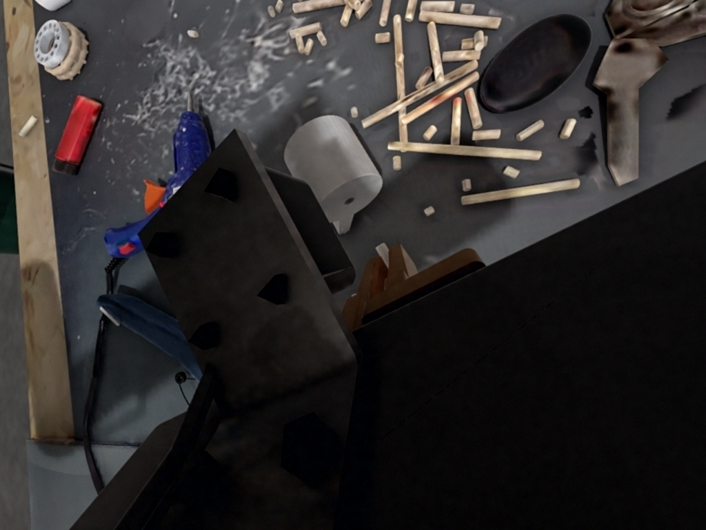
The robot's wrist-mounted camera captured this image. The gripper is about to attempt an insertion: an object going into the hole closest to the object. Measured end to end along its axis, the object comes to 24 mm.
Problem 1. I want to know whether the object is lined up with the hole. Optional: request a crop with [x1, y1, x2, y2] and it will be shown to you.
[310, 160, 420, 270]
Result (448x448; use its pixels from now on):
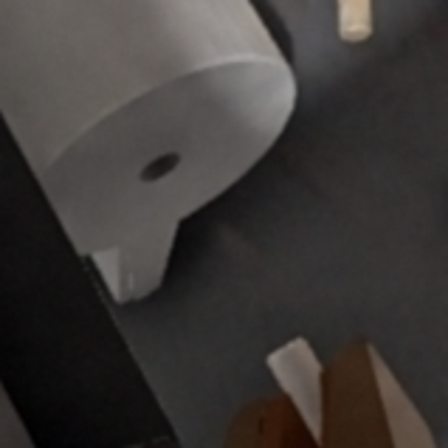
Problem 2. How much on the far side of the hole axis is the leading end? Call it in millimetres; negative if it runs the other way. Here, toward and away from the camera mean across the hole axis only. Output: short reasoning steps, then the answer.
Leading end at [284, 348], hole at [159, 167]
Gap along the axis ≈ 29.1 mm
Pushed straight in, it lands at [164, 140]
Its miss has a component of 20.7 px to the near side
Scale that way ≈ 3.41 px/mm
Offset = 20.7 / 3.41 = 6.1 mm
Answer: -6.1
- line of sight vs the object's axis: 86°
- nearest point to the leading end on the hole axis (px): [273, 366]
